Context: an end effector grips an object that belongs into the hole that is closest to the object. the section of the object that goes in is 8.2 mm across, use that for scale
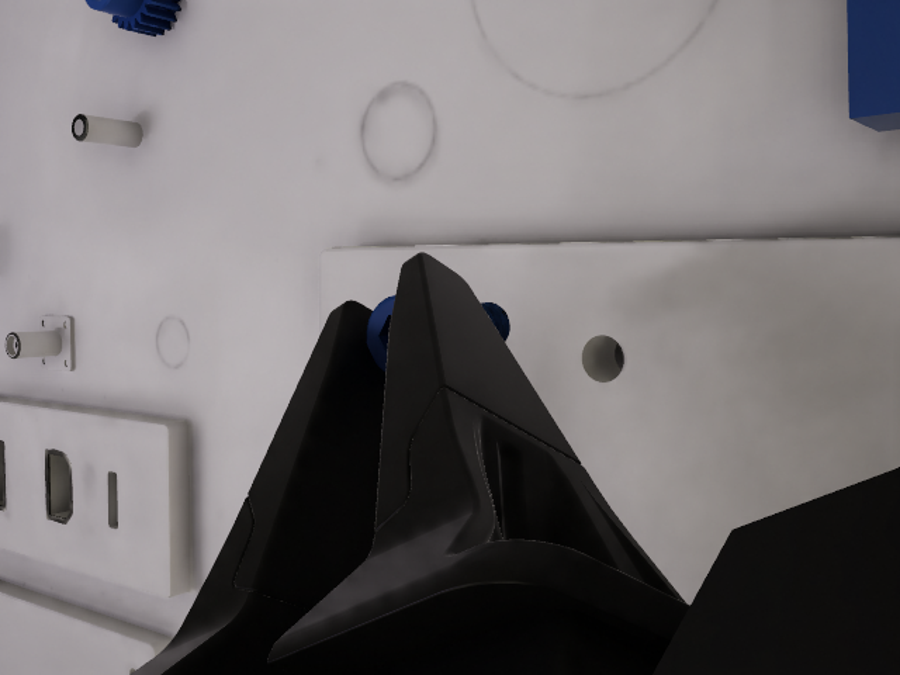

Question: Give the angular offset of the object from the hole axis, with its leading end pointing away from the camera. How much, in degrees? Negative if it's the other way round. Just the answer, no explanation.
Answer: 4

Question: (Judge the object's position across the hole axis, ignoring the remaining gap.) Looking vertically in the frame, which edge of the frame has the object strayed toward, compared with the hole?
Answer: The top edge

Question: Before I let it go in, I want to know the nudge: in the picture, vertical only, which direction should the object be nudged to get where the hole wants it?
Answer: Down

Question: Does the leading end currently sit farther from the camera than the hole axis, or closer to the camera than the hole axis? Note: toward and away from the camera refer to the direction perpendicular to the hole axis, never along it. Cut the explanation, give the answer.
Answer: farther
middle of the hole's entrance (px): (602, 358)
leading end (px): (490, 325)
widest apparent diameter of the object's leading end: 47 px
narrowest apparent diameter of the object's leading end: 40 px
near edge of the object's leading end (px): (510, 323)
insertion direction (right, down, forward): [0.59, -0.05, 0.80]
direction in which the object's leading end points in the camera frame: [0.53, -0.07, 0.84]
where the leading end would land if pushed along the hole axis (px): (571, 320)
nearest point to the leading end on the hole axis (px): (523, 369)
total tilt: 5°
